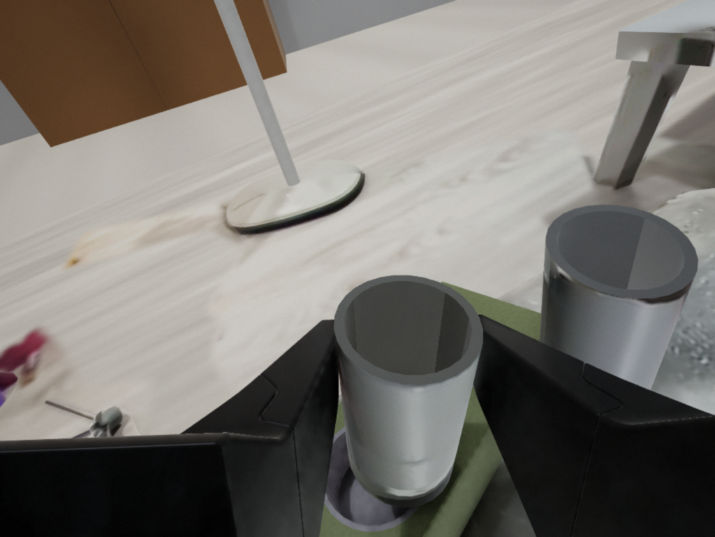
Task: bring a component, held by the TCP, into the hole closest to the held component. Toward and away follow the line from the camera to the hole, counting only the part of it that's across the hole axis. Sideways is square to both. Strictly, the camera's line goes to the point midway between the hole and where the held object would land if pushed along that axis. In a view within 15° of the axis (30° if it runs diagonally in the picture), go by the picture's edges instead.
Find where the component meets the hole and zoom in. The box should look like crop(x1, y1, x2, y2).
crop(220, 187, 570, 537)
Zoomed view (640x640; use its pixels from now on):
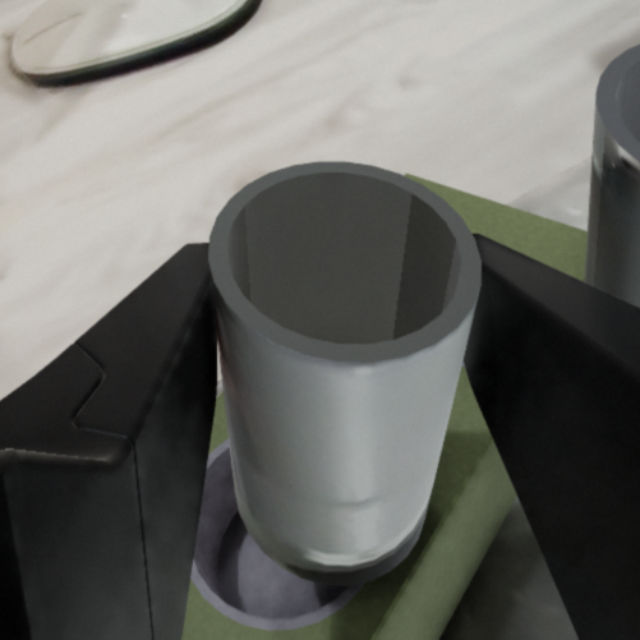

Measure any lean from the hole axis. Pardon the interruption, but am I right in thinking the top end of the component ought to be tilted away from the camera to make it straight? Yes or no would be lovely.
Yes

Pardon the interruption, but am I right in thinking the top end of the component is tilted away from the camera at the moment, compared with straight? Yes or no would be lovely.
No

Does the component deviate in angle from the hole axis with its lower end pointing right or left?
Left

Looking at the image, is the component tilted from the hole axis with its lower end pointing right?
No
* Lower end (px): (329, 485)
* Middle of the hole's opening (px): (278, 514)
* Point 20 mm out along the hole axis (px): (252, 461)
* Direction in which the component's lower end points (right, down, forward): [0.04, 0.76, 0.65]
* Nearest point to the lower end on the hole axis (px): (268, 494)
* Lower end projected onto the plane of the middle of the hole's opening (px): (337, 506)
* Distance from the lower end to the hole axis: 11.1 mm
